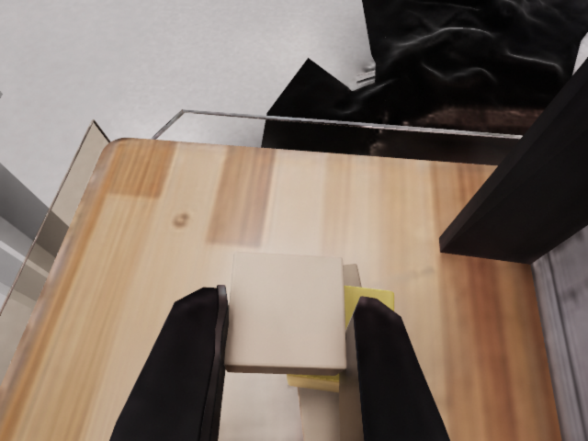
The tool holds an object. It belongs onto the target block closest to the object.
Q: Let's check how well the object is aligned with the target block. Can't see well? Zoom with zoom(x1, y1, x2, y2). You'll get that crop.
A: zoom(100, 101, 440, 441)
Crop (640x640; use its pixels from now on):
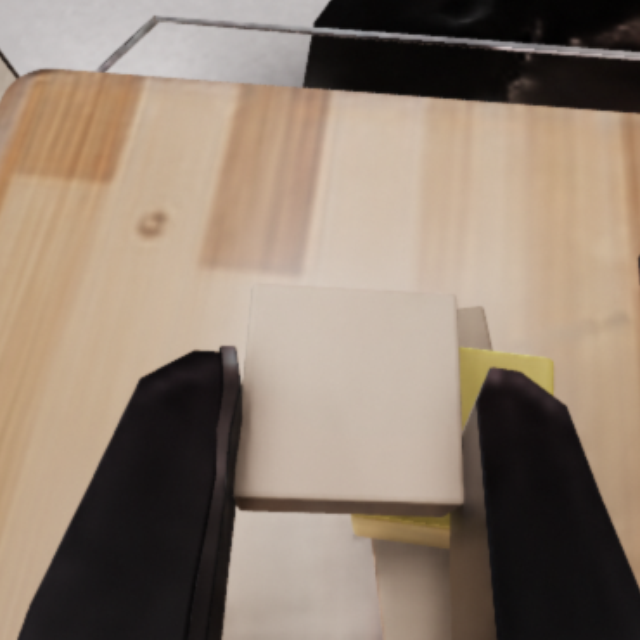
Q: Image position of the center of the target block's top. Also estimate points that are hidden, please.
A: [456, 431]
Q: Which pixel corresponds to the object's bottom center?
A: [345, 412]
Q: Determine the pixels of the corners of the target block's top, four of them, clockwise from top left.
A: [371, 333], [556, 355], [553, 543], [347, 515]
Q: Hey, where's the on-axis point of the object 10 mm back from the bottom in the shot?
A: [350, 394]
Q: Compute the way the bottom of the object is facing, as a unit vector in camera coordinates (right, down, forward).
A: [-0.10, 0.46, 0.88]
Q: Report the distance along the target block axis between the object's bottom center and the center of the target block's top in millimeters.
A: Unclear when looking along the axis: about 0 to 4 mm. A side view would settle it.
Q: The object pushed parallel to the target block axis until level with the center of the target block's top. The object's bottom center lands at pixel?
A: [345, 414]
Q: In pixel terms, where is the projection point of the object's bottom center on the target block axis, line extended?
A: [457, 429]
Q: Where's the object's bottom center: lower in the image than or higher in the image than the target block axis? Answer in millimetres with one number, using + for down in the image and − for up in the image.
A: -3
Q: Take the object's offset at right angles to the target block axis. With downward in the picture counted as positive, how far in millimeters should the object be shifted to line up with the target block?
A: +3 mm
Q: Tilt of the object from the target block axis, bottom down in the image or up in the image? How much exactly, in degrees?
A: up, 1°
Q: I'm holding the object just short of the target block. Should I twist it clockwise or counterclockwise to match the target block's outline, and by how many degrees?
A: Clockwise, 6 degrees.
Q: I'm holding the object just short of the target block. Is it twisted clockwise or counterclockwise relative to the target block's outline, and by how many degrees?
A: Counterclockwise, 6 degrees.
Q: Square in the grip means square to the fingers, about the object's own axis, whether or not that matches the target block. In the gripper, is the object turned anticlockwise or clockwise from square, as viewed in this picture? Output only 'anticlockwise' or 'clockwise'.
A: anticlockwise
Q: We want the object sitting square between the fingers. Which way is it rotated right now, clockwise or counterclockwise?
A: Right now it's rotated counterclockwise, by 2°.
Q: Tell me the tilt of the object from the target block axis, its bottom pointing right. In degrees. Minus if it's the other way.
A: -6
